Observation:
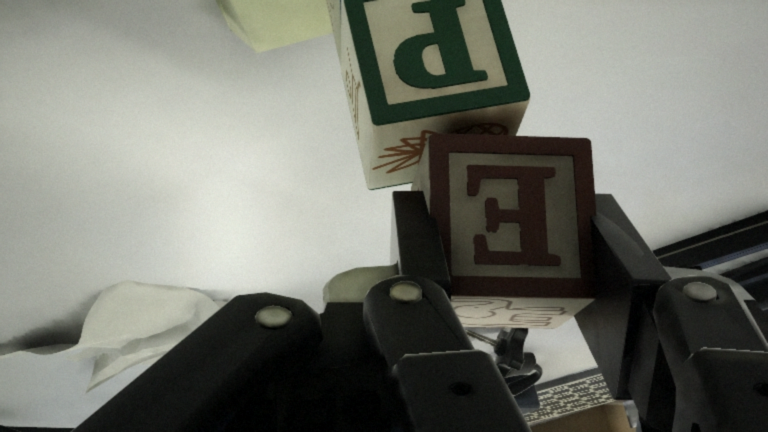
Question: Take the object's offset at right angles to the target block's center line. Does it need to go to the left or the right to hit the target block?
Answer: left
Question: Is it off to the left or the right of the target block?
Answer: right
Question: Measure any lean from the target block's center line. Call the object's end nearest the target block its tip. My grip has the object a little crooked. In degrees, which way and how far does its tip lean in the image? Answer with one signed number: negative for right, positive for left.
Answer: -12.6°
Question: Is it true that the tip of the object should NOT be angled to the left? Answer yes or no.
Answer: no
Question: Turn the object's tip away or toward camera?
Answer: away
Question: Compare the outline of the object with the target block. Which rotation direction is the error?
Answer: Clockwise
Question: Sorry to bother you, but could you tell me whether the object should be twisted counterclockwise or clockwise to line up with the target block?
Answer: Counterclockwise
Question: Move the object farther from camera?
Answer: No
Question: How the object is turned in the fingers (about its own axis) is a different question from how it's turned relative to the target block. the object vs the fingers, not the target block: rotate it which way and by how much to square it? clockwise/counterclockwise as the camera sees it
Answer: counterclockwise, 2.3°
